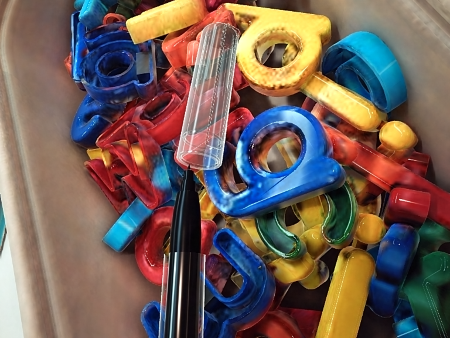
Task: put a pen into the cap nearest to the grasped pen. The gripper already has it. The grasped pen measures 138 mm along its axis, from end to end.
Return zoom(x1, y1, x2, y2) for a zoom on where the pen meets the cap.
zoom(60, 110, 260, 310)
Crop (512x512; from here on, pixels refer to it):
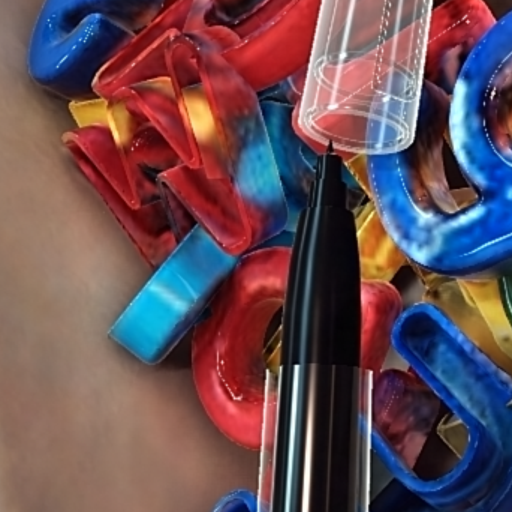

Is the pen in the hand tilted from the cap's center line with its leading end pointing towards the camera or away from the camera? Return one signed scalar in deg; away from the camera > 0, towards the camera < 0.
2

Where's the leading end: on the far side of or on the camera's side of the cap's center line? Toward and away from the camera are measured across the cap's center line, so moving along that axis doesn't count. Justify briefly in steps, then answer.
Leading end at [330, 136], cap at [355, 133]
Gap along the axis ≈ 1.4 mm
Pushed straight in, it lands at [333, 122]
Its miss has a component of 6.5 px towards the camera
Scale that way ≈ 4.21 px/mm
Offset = 6.5 / 4.21 = 1.5 mm
Answer: Camera's side
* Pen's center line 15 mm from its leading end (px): [322, 310]
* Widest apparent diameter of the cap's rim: 92 px
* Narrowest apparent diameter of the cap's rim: 34 px
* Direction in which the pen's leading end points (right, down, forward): [0.00, -0.93, 0.37]
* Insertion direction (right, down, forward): [0.13, -0.93, 0.36]
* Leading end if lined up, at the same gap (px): [353, 147]
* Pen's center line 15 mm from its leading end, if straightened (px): [300, 309]
